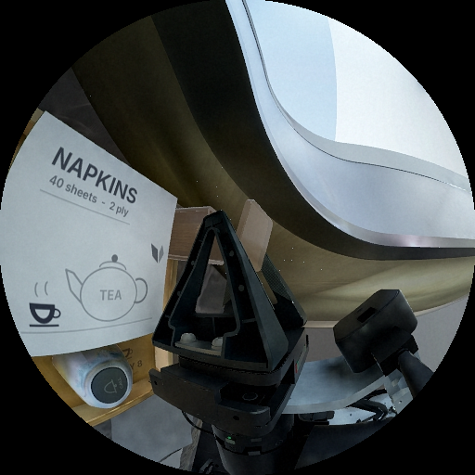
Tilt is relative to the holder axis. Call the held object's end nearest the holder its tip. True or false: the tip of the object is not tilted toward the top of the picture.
False
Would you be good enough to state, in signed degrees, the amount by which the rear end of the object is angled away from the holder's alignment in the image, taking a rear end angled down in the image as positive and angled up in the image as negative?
+8°
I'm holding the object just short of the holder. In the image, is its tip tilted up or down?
Up
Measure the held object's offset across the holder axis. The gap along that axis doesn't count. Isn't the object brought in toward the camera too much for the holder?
Yes
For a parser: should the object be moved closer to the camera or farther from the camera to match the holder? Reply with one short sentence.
It should be moved farther from the camera.
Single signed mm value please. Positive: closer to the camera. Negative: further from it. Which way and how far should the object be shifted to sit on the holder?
-10.7
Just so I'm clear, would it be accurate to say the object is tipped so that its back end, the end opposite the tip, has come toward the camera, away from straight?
Yes
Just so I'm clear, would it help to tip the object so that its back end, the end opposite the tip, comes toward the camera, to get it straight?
No
